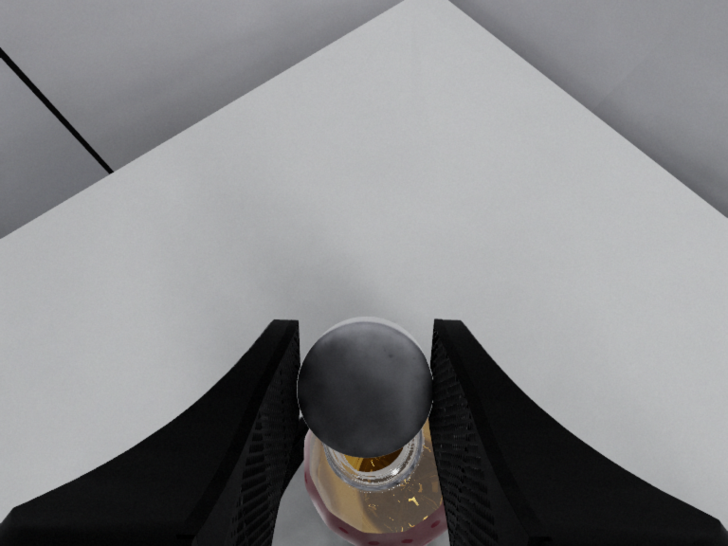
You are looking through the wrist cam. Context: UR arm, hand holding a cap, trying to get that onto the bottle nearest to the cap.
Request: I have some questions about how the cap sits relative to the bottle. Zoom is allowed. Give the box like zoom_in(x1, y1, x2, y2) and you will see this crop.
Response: zoom_in(220, 286, 480, 546)
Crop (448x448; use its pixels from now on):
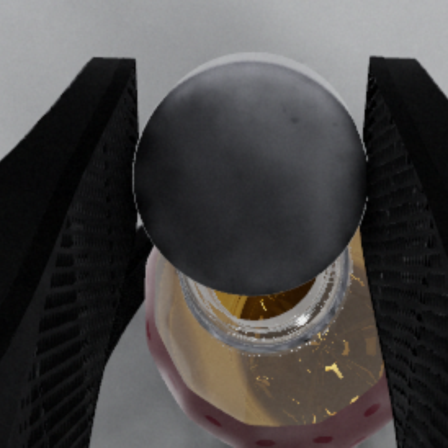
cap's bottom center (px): (253, 159)
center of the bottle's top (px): (255, 245)
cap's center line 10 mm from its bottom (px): (250, 176)
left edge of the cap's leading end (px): (145, 164)

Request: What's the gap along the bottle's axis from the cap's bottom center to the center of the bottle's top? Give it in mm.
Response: Can't tell exactly from nearly end-on: roughly 14 to 30 mm. A side view would help.
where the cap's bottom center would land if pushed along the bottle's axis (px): (271, 198)

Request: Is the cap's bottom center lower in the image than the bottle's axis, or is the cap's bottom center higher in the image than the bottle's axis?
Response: higher

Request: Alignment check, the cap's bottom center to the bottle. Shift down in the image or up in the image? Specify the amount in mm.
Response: 7.4 mm down

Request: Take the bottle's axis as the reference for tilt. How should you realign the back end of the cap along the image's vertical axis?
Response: Tilt it up

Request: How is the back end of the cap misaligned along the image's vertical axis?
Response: Tilted down

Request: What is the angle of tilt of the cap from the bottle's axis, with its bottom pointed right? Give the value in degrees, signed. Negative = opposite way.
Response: -4

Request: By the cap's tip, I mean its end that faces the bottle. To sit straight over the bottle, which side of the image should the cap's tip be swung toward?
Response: Right

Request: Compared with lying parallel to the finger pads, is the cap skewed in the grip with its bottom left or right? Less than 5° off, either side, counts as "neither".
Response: neither
